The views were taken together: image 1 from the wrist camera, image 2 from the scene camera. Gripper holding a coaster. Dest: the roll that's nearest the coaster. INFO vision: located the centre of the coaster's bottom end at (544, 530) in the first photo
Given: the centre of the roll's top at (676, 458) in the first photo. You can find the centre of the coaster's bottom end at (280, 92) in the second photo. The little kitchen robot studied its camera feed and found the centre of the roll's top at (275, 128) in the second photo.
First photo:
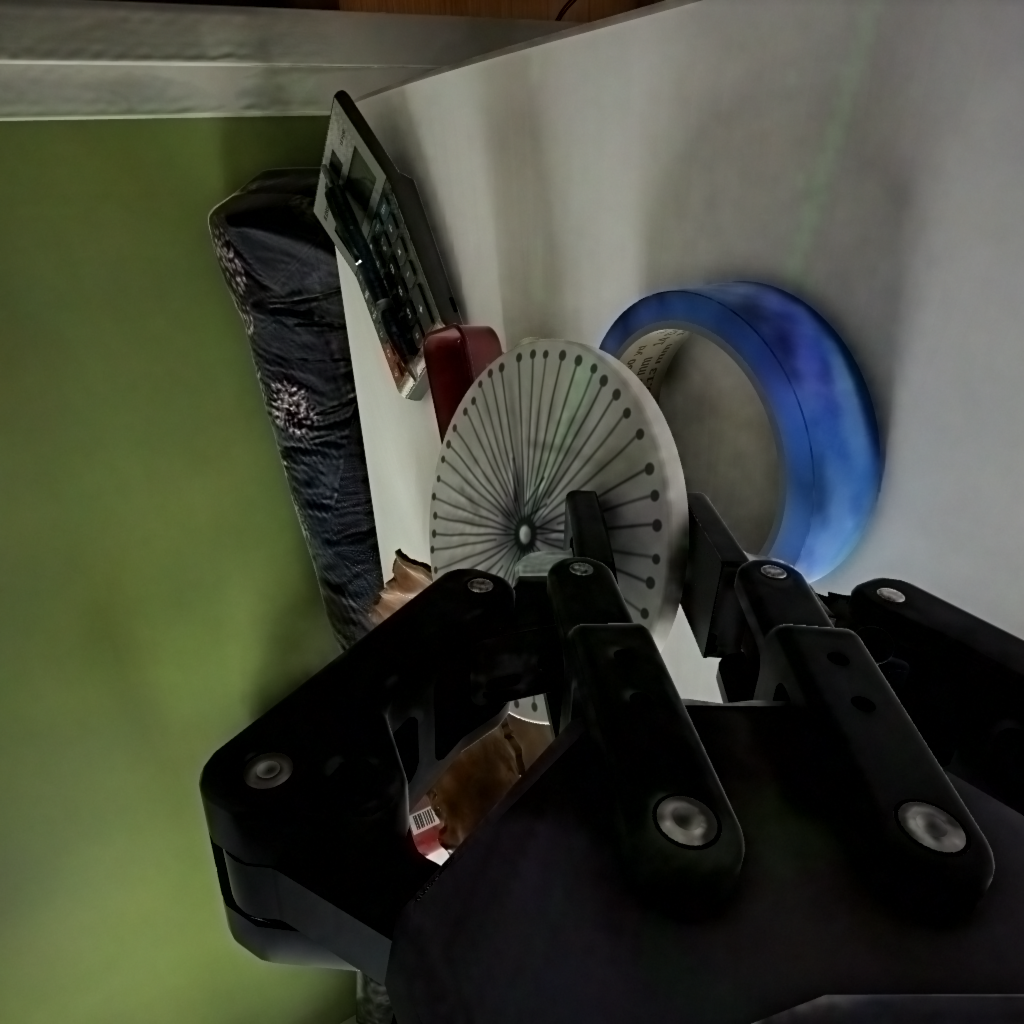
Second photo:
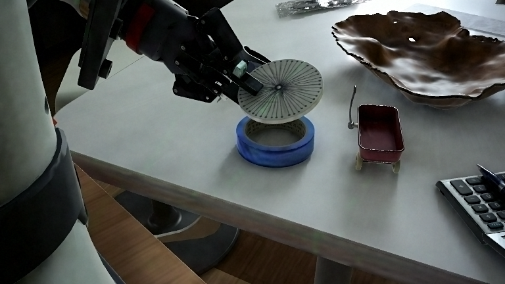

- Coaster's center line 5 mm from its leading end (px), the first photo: (530, 530)
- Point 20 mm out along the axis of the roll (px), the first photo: (622, 473)
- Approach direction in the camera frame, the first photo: [0.87, -0.25, 0.42]
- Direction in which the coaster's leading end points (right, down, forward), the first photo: [0.80, 0.02, 0.60]
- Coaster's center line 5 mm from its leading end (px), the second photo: (280, 89)
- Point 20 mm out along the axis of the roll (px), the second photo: (275, 114)
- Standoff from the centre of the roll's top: 45 mm
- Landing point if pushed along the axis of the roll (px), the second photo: (280, 124)
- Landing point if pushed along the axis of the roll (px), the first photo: (670, 491)
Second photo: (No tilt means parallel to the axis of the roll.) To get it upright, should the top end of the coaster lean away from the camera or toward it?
away
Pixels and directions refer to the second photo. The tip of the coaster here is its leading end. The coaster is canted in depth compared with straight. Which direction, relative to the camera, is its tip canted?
Away from the camera
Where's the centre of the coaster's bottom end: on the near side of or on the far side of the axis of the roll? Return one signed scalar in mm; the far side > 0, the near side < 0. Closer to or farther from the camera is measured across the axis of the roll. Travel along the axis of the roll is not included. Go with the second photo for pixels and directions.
10
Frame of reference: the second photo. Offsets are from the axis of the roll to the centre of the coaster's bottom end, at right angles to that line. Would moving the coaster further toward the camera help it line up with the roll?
Yes
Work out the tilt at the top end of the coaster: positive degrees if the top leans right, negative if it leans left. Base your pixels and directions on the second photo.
-11°
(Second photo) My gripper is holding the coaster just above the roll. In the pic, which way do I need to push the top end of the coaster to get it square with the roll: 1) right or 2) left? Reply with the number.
1
